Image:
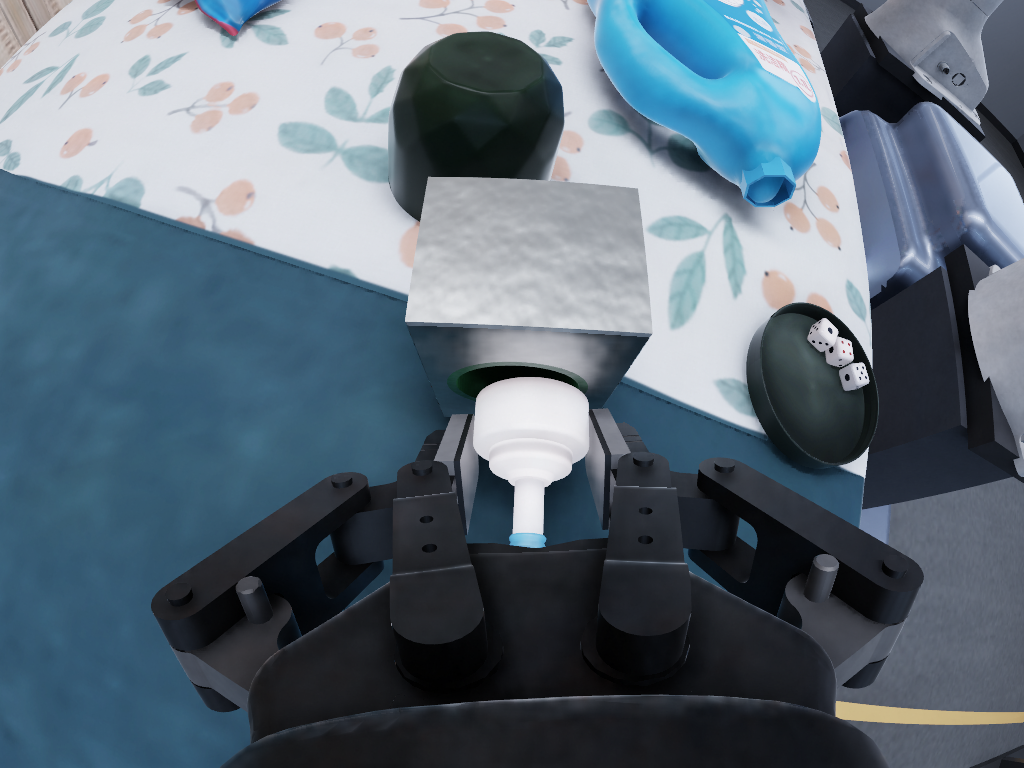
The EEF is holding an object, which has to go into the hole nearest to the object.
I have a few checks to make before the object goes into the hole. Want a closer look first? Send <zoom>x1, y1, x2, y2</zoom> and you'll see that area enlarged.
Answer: <zoom>370, 300, 690, 620</zoom>
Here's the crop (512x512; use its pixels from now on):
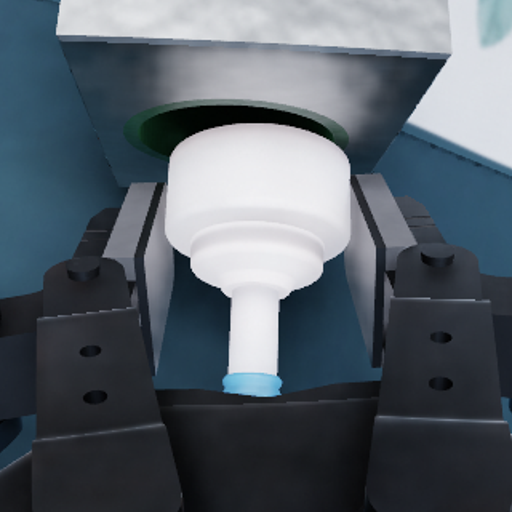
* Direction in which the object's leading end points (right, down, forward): [0.04, -0.87, 0.50]
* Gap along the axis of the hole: 0.36 cm
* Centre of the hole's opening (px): (235, 140)
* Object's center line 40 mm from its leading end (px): (253, 369)
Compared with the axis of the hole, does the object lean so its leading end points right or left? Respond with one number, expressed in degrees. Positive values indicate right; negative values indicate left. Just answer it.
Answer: 0
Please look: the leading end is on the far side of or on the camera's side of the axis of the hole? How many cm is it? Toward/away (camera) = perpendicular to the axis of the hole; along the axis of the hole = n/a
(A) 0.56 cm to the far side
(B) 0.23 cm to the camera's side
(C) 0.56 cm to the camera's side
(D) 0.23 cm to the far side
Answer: A
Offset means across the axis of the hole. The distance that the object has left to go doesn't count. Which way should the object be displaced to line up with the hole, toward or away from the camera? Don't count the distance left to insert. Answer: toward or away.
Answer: toward
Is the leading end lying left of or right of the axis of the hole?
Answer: Right
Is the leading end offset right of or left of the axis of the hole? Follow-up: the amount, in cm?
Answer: Right, 0.48 cm
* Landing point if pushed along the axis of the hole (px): (259, 149)
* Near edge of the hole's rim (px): (235, 104)
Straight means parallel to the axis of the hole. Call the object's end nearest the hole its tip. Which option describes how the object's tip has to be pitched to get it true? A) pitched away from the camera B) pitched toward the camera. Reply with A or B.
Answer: B
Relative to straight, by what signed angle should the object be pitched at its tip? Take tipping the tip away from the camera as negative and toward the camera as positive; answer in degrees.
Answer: +11°
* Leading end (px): (259, 167)
